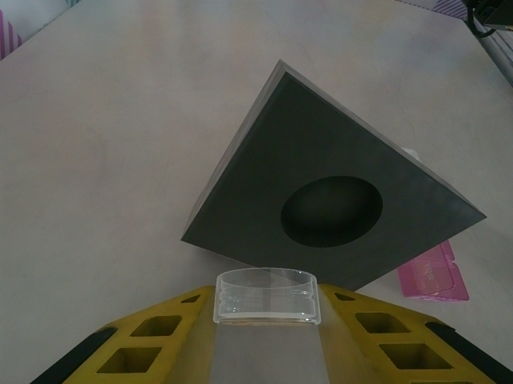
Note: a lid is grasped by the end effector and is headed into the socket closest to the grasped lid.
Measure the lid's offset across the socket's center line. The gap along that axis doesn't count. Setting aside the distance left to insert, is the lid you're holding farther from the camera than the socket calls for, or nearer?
Farther
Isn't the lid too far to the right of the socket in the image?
No
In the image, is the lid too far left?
Yes
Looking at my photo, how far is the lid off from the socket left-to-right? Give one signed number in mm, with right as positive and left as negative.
-29.0 mm
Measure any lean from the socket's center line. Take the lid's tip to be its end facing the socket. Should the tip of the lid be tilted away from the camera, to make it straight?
Yes
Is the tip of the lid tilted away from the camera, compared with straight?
No
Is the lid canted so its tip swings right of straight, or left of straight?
Right
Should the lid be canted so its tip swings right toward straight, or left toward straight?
Left
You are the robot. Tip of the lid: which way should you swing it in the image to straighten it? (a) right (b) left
b
